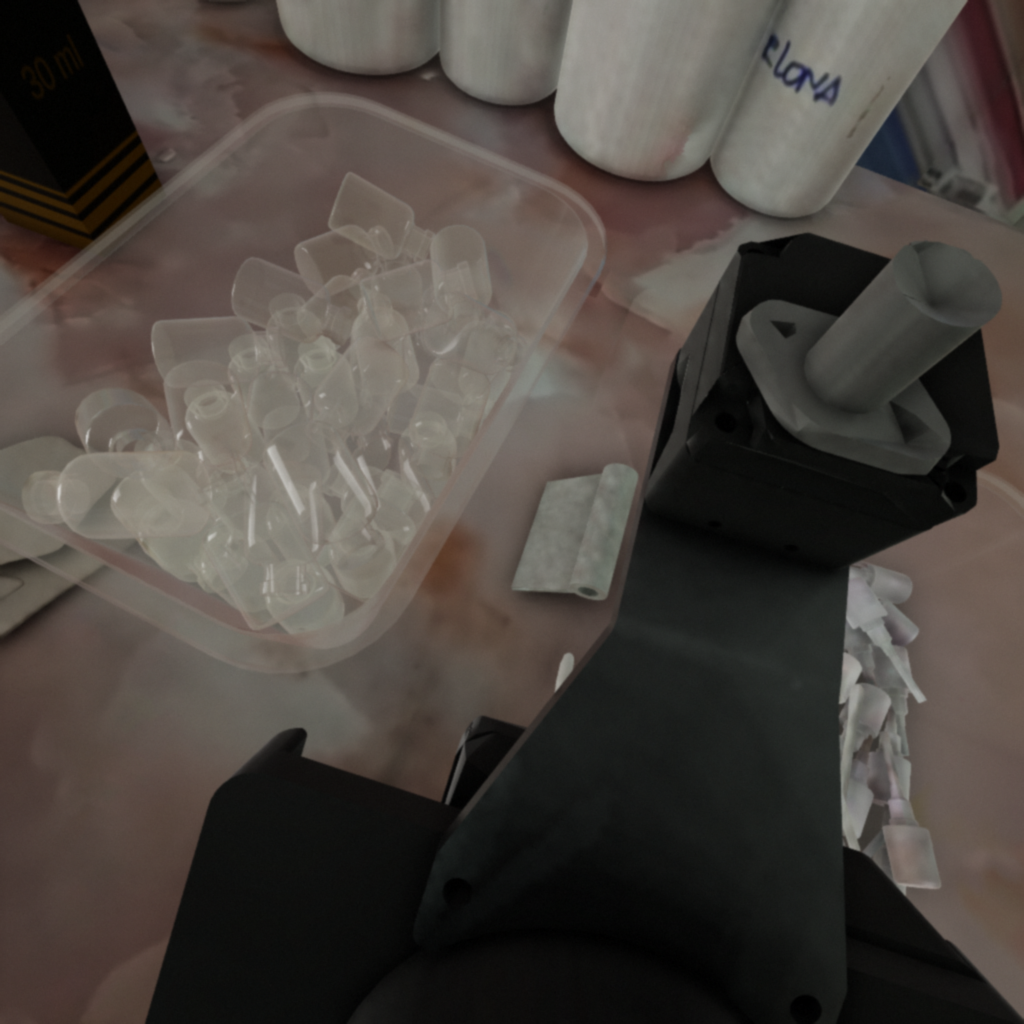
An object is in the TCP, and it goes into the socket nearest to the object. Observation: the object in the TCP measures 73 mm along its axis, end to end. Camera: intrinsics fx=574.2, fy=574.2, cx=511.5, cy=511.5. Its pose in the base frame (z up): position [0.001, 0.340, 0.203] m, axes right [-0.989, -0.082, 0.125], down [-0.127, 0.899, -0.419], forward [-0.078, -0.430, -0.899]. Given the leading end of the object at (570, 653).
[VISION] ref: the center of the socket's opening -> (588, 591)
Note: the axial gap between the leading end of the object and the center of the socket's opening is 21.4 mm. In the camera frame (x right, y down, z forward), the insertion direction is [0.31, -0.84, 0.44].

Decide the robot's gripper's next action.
Tilt the object's rear end 9 deg toward the viewer, pivoting on its leading end. Then slide it straight in.

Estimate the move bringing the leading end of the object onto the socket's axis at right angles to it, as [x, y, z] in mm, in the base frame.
[-0.3, 0.1, 0.0]

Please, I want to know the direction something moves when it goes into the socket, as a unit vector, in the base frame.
[-0.23, -0.97, 0.00]

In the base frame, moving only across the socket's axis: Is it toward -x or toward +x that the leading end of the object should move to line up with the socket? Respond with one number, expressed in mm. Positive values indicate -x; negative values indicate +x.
0.3
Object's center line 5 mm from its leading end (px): (565, 669)
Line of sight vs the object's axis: 84 deg
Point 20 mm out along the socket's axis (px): (572, 649)
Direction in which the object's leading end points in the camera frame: [0.29, -0.91, 0.30]
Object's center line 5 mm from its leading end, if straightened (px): (565, 668)
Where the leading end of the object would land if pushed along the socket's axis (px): (587, 591)
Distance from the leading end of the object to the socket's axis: 0.3 mm
